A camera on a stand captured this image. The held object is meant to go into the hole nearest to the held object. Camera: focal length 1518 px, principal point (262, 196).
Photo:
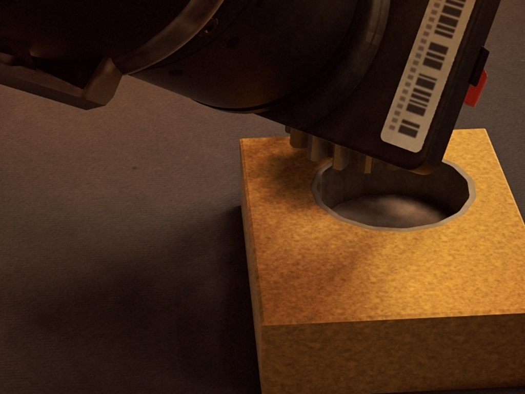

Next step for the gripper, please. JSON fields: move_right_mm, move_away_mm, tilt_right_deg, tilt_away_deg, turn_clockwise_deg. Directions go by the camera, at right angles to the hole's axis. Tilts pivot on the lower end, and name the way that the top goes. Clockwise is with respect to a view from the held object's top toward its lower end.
{"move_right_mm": 10.5, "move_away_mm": -10.9, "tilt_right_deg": -3, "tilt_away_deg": 2, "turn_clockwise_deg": 0}
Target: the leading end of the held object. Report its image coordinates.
(358, 135)
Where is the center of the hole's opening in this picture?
(393, 187)
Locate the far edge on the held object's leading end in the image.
(360, 99)
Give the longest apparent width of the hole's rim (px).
152 px
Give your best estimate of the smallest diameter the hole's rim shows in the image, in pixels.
77 px
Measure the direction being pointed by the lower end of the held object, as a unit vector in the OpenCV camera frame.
[-0.05, 0.84, 0.54]
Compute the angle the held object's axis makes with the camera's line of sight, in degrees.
60°
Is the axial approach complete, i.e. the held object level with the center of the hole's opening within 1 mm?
no
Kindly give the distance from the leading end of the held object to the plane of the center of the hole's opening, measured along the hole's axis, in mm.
10.9 mm
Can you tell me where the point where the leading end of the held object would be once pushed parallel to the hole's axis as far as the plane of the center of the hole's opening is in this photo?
(357, 167)
